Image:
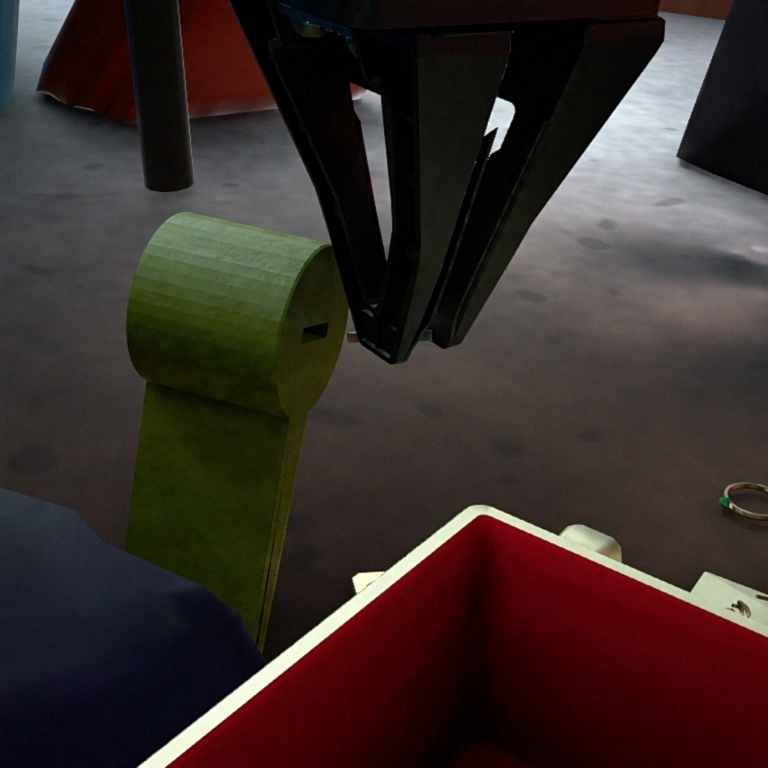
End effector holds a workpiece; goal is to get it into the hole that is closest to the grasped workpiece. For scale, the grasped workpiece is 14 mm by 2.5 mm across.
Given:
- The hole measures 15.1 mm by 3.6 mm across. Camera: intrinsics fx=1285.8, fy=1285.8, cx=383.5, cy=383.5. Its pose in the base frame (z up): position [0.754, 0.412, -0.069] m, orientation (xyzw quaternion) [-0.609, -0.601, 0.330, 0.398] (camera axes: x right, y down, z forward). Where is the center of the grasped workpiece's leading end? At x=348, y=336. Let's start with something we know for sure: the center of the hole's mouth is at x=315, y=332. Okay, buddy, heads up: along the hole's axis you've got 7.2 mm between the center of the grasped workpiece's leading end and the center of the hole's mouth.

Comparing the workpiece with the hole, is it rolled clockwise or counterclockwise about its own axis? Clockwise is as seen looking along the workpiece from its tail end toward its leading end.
counterclockwise
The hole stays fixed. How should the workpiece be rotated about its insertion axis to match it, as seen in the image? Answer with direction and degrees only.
clockwise 6 degrees
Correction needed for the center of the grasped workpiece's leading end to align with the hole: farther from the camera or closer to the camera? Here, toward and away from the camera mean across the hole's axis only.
closer
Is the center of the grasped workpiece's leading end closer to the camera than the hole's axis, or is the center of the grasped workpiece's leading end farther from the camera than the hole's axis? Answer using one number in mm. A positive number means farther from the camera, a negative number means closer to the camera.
2
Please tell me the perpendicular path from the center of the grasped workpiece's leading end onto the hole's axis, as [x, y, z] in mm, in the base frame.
[1.8, -0.9, 0.0]
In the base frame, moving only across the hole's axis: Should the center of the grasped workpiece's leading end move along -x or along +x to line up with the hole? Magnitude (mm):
+x, 2 mm
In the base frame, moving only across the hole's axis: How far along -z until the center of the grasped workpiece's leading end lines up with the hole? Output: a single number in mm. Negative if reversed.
0
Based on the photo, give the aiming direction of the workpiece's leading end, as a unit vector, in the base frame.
[-0.36, -0.90, -0.25]
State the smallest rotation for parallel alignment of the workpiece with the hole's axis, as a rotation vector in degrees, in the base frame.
[-13, 6, -3]
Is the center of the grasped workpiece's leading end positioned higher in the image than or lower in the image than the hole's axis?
higher
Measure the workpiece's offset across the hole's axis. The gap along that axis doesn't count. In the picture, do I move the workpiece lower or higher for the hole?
Move it lower in the picture.
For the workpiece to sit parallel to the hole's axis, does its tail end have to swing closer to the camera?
no
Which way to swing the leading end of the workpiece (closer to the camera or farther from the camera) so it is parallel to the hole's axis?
closer
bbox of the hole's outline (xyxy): [300, 321, 329, 344]
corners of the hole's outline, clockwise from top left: x=303, y=327, x=329, y=321, x=326, y=337, x=300, y=344
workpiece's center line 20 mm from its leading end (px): x=434, y=334
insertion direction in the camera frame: [-0.93, -0.24, 0.29]
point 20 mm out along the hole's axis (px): x=399, y=353
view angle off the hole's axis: 69 deg
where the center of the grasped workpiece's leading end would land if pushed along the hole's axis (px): x=319, y=329
